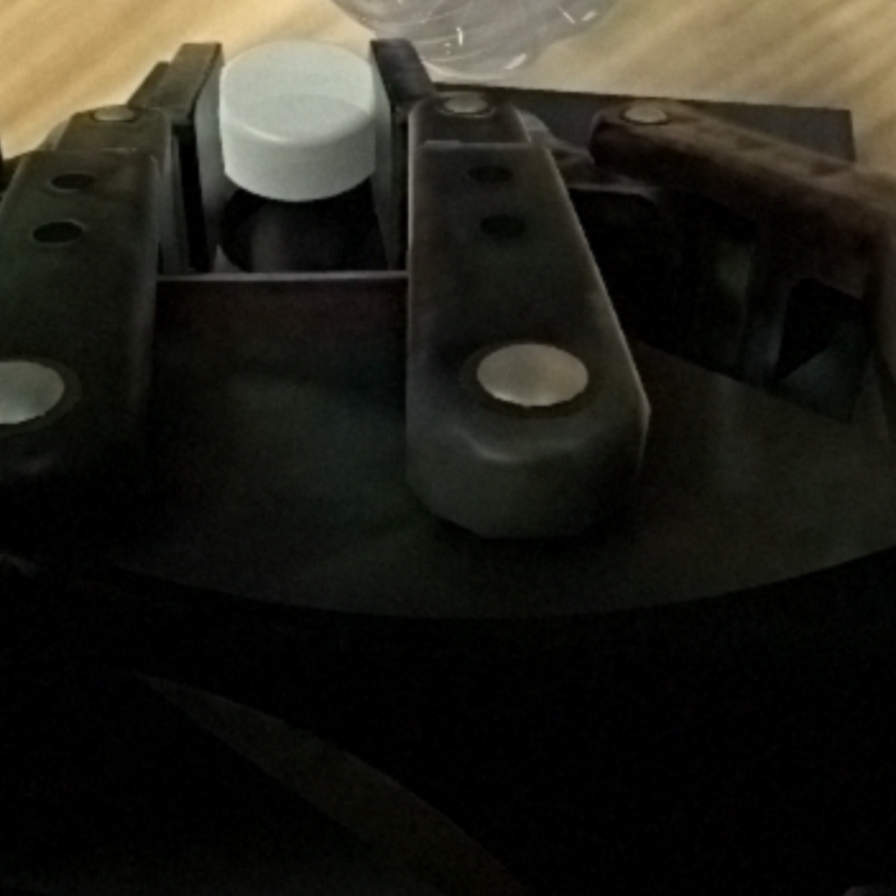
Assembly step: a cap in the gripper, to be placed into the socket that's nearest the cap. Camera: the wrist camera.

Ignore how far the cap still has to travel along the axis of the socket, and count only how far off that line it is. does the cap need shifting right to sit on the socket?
no

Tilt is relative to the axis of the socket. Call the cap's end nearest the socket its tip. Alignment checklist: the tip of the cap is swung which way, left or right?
left

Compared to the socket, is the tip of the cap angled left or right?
Left.
